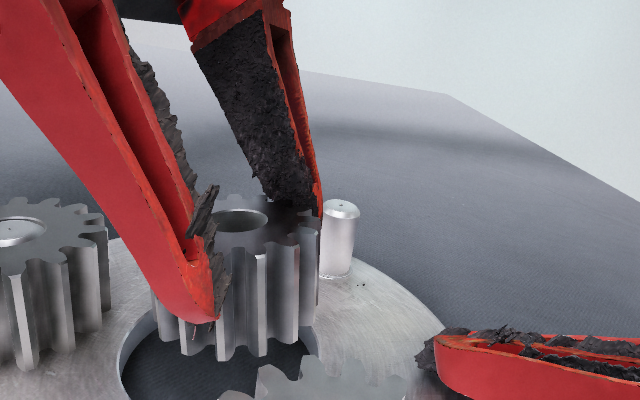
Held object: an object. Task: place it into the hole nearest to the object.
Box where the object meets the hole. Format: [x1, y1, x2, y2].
[70, 40, 430, 400]
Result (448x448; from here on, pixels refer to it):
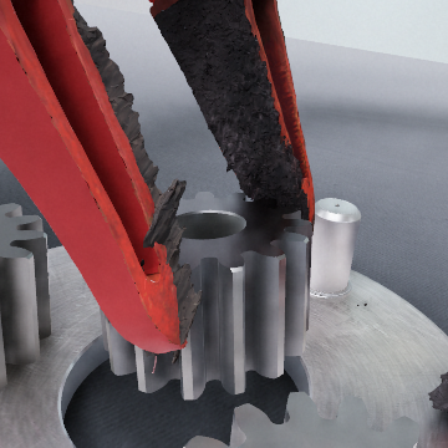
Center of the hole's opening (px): (192, 379)
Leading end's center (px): (210, 332)
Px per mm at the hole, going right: 4.8
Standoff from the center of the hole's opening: 8.9 mm
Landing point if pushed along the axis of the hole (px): (207, 365)
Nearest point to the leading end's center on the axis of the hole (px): (195, 345)
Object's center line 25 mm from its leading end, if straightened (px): (219, 228)
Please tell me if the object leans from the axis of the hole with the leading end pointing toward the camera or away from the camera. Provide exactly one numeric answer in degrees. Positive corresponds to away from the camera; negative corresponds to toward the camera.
-4
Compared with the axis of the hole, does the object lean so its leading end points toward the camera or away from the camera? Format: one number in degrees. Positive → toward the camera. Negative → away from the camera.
4
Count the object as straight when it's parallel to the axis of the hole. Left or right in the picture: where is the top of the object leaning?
Left
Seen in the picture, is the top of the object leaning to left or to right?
left
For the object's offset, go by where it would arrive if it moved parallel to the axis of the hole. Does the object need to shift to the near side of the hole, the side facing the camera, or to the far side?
near
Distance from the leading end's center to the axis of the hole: 5.2 mm
